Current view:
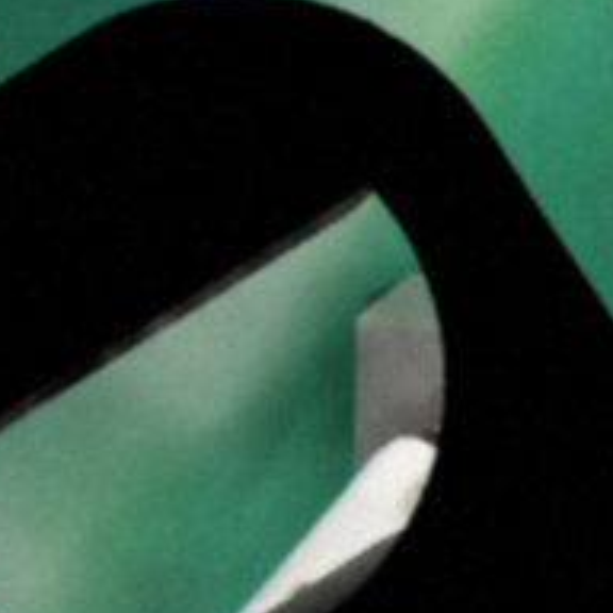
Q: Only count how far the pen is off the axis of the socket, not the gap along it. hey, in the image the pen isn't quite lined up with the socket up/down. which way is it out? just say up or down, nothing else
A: down
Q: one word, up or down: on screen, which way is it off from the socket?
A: down
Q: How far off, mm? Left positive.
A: 3.4 mm
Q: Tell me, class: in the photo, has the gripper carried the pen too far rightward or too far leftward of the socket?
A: It has carried it too far leftward.
